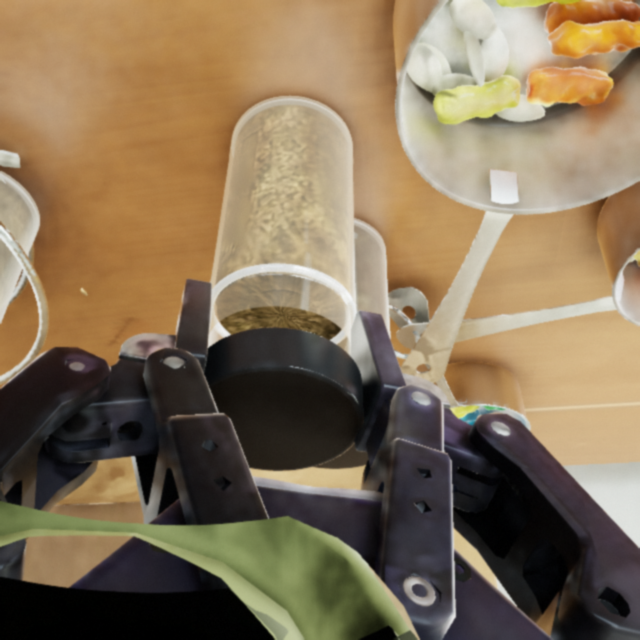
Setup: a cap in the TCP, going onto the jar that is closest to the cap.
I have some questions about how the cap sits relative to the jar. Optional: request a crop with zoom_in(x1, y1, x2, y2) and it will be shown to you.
zoom_in(120, 200, 380, 460)
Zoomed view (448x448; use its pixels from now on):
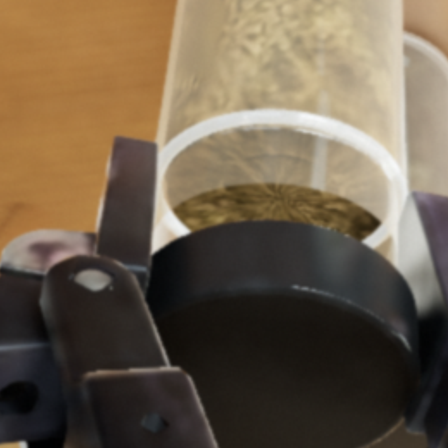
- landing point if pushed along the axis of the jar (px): (278,197)
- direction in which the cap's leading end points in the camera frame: [0.00, -0.71, 0.70]

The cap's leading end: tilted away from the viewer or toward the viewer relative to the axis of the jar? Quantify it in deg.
away, 8°

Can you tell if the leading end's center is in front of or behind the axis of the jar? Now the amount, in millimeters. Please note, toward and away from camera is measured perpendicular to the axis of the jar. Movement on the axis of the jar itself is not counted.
in front, 2.0 mm

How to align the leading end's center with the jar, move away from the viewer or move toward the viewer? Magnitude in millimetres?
away, 2.0 mm
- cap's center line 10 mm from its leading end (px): (268,372)
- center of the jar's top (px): (278,204)
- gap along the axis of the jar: 23.3 mm
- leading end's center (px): (271,319)

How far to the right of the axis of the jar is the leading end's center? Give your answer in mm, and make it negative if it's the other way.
0.1
